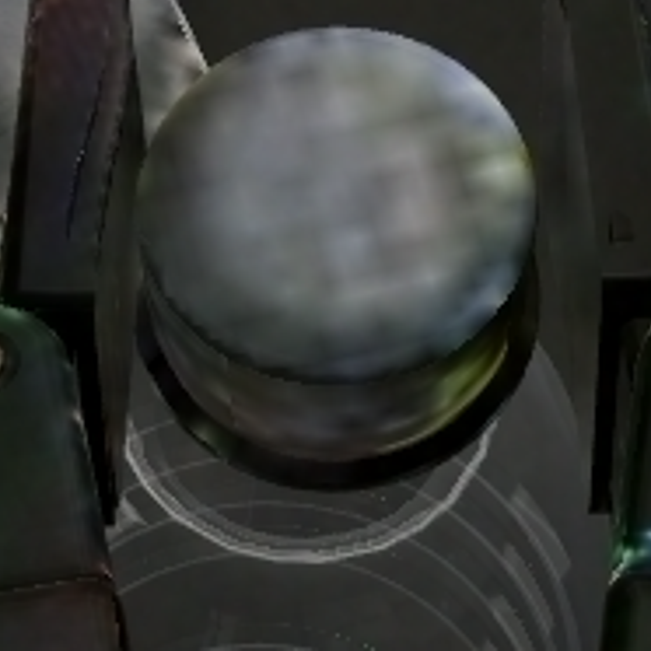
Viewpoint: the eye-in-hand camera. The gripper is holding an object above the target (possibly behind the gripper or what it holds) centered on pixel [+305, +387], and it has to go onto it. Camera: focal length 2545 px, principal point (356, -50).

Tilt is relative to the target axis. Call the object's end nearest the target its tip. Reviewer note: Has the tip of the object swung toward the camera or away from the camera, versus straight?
The tip has swung 10° away from the camera.

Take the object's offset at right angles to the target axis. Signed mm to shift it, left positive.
2 mm

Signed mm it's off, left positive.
-2 mm

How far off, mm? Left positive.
-2 mm

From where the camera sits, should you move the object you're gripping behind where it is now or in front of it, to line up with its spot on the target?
Behind

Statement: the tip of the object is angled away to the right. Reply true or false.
true
